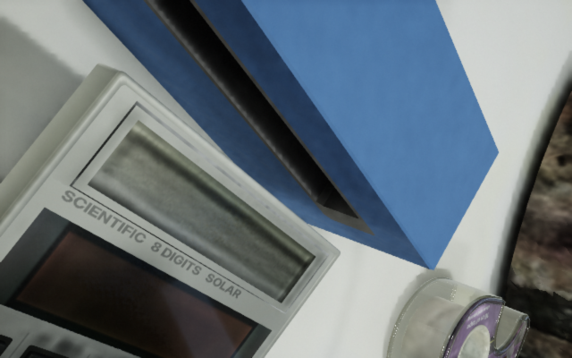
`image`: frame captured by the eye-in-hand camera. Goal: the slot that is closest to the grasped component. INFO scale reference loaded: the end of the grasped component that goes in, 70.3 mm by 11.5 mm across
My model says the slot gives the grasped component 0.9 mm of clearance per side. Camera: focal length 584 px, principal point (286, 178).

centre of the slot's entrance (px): (264, 119)
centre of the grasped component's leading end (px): (241, 170)
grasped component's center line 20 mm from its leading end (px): (179, 251)
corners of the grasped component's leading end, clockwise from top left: (97, 54), (122, 70), (342, 252), (313, 232)
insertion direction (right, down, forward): [0.54, -0.79, 0.29]
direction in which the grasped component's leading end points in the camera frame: [0.60, -0.79, 0.08]
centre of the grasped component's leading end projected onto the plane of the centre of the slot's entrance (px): (274, 124)

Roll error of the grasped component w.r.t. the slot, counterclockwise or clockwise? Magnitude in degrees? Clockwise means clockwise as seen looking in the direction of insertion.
1° clockwise

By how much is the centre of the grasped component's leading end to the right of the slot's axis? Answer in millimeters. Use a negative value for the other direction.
2

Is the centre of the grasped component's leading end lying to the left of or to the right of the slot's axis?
right

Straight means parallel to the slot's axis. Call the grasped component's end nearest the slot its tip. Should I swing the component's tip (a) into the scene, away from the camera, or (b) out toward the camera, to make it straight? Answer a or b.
a

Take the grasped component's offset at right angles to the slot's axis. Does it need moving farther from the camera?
Yes.
